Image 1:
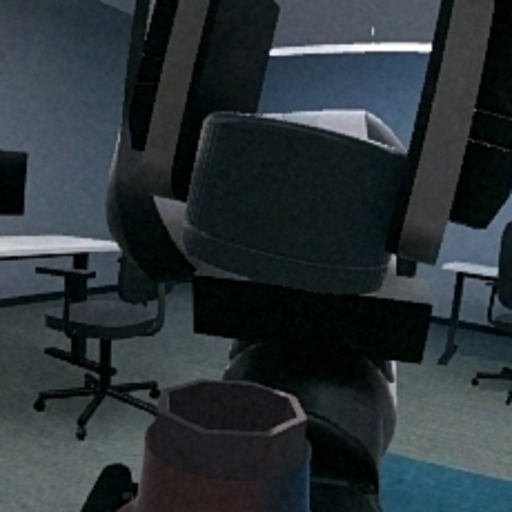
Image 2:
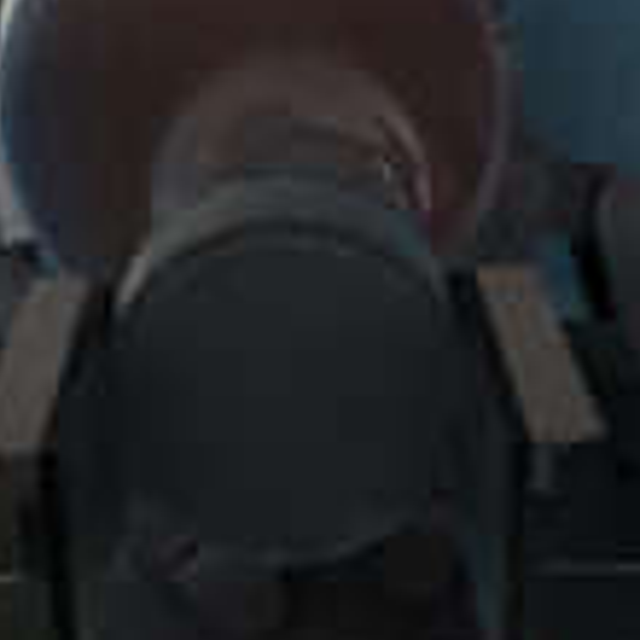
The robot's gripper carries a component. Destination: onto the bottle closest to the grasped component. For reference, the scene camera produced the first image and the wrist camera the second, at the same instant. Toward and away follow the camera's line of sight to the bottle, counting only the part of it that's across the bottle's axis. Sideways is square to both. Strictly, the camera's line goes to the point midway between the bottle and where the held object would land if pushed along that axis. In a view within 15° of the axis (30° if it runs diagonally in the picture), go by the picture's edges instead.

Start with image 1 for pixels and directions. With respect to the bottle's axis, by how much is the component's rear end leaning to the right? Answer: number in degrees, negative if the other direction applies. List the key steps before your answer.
Leading end at (282, 261)
10 mm back along its center line: (297, 193)
If it were straight, that would be at (288, 192)
The difference has a component of 8.0 px to the right
At about 7.07 px/mm, that's 8.0 / 7.07 = 1.1 mm
Its rear end leans asin(1.1 / 10) = 6° that way, so its leading end points to the left
Answer: 6

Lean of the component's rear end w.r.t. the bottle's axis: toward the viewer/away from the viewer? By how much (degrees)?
Toward, 7°

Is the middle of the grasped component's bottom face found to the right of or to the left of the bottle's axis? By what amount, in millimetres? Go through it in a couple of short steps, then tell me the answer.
Leading end at (282, 261), bottle at (229, 403)
Gap along the axis ≈ 23.2 mm
Pushed straight on, it lands at (267, 412)
Its miss has a component of 38.4 px to the right
Scale that way ≈ 6.42 px/mm
Offset = 38.4 / 6.42 = 6.0 mm
Answer: Right, 6.0 mm
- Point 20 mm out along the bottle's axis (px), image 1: (239, 277)
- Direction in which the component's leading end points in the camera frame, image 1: [-0.20, 0.93, 0.30]
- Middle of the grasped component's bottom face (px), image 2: (286, 328)
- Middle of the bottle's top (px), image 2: (315, 239)
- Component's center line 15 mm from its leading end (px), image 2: (284, 385)
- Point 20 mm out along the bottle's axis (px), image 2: (350, 311)
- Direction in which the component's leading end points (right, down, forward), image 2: [0.00, -0.19, 0.98]
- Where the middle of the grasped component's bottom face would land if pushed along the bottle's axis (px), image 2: (253, 243)
